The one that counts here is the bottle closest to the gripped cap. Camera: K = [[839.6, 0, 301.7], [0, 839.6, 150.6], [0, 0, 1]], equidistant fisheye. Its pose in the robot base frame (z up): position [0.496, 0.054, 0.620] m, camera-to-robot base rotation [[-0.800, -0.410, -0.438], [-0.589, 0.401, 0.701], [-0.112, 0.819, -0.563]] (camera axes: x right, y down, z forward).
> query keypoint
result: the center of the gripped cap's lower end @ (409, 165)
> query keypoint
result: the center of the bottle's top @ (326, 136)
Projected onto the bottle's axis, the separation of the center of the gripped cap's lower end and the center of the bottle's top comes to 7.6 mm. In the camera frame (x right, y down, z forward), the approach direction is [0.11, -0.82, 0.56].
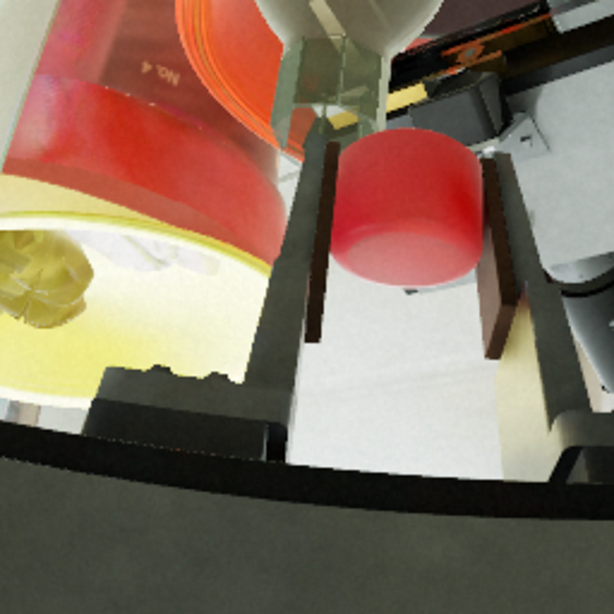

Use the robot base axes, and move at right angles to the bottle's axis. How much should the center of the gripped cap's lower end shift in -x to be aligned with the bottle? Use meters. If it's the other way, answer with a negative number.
-0.0133

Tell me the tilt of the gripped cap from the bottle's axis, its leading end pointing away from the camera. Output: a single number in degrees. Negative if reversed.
-1

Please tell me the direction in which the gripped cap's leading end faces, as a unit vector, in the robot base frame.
[0.01, -0.01, -1.00]

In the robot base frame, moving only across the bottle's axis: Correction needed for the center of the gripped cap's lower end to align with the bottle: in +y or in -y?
+y

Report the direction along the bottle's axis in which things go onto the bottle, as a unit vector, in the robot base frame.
[0.00, 0.00, -1.00]

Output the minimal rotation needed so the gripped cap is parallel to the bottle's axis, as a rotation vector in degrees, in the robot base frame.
[1, 1, 0]

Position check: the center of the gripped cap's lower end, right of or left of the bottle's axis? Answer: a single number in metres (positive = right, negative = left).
0.0187

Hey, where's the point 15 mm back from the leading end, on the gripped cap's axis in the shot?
(406, 226)

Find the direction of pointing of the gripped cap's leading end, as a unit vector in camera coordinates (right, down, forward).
[0.11, -0.83, 0.55]

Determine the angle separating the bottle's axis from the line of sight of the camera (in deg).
55 degrees

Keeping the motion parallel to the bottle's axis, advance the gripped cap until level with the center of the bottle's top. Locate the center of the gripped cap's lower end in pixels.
(411, 136)

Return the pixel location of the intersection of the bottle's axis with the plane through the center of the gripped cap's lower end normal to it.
(323, 164)

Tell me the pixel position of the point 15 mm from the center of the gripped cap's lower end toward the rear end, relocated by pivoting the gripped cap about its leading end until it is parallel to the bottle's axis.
(406, 225)
